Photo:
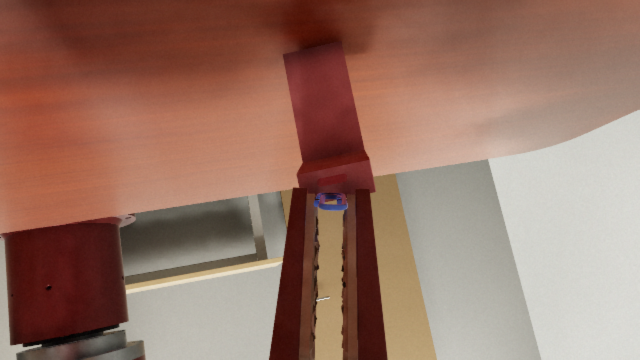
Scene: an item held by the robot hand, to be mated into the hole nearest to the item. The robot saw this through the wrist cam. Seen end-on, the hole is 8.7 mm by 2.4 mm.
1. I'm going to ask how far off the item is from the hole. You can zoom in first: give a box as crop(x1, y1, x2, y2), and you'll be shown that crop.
crop(280, 150, 380, 250)
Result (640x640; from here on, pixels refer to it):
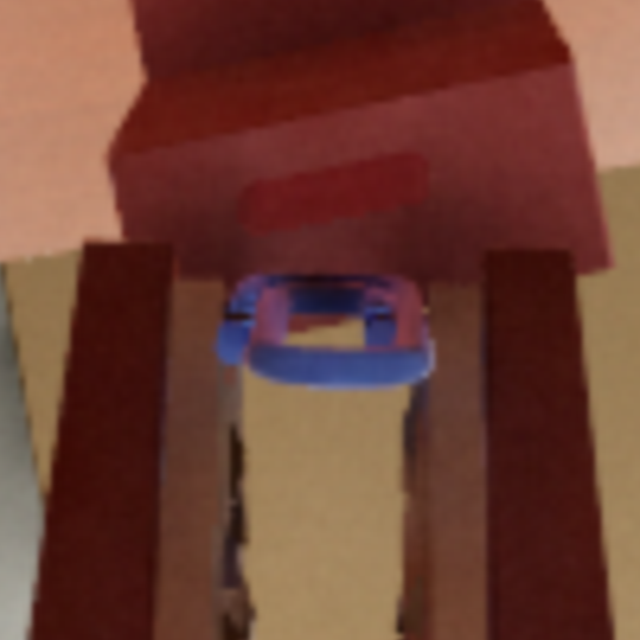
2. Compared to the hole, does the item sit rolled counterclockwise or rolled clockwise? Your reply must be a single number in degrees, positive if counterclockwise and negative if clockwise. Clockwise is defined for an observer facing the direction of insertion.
-13
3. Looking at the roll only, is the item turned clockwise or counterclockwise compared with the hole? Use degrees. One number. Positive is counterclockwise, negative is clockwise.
-13
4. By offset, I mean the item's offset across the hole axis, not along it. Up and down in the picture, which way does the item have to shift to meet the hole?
Up
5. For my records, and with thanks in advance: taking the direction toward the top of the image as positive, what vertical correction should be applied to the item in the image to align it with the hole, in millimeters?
+3.5 mm
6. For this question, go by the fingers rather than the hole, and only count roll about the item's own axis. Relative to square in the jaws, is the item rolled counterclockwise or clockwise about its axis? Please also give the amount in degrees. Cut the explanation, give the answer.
Clockwise, 1 deg
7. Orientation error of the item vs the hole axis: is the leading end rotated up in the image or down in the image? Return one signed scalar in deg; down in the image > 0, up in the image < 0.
6
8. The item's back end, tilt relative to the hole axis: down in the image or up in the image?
Up
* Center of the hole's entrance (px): (333, 193)
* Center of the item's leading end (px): (328, 285)
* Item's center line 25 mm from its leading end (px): (322, 357)
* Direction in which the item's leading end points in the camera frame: [0.03, -0.07, 1.00]
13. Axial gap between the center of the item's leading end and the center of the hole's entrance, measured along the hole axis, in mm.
Hard to tell when looking along the axis: probably 0 to 10 mm. A side view would settle it.
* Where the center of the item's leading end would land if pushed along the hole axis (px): (329, 270)
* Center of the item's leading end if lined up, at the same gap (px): (332, 206)
